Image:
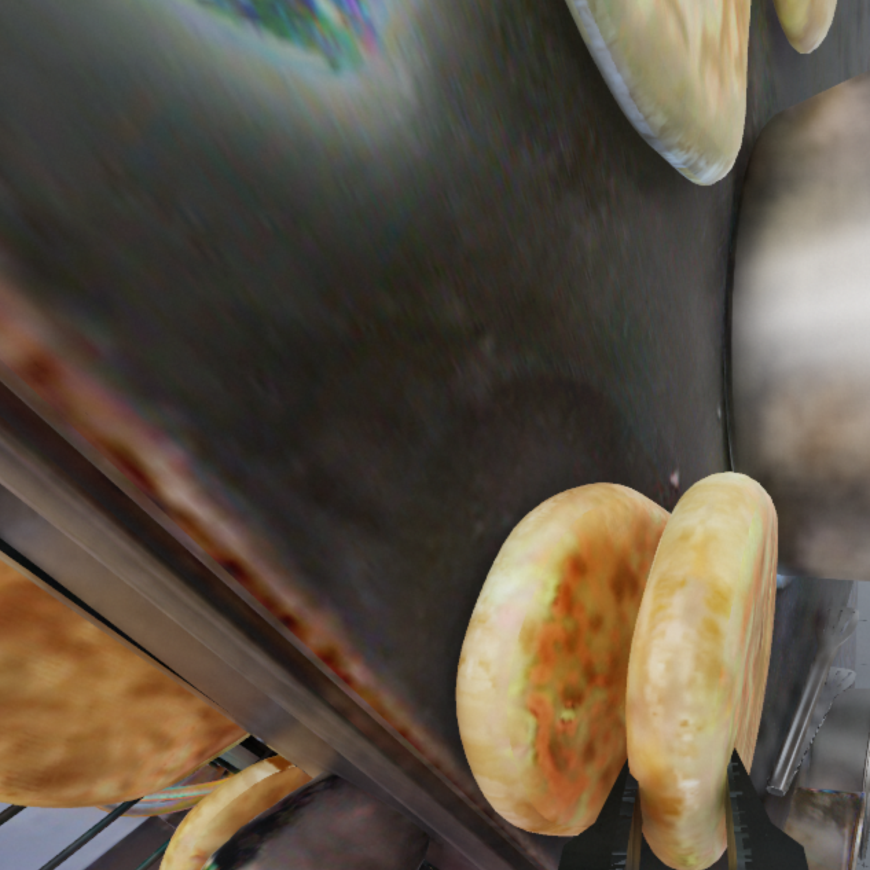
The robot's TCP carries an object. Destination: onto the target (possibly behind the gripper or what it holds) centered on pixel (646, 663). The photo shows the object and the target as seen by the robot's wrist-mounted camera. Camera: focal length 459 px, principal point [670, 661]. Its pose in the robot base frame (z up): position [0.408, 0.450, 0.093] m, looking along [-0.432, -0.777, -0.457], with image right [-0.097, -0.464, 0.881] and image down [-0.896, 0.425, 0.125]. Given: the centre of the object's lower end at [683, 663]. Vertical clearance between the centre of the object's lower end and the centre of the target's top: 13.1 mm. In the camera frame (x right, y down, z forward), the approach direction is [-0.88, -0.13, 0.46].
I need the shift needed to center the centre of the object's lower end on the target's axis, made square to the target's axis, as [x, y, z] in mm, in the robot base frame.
[-1.1, 2.0, 0.0]

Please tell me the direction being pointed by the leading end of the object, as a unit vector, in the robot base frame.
[0.08, 0.18, -0.98]

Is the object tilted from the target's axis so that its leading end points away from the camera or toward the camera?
toward

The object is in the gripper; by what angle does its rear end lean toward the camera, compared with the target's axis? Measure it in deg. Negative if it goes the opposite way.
-11.5

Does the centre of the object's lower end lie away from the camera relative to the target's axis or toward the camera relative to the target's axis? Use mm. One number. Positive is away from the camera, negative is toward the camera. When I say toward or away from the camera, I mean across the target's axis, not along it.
1
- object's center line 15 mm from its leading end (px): [728, 668]
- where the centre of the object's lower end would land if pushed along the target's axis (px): [649, 658]
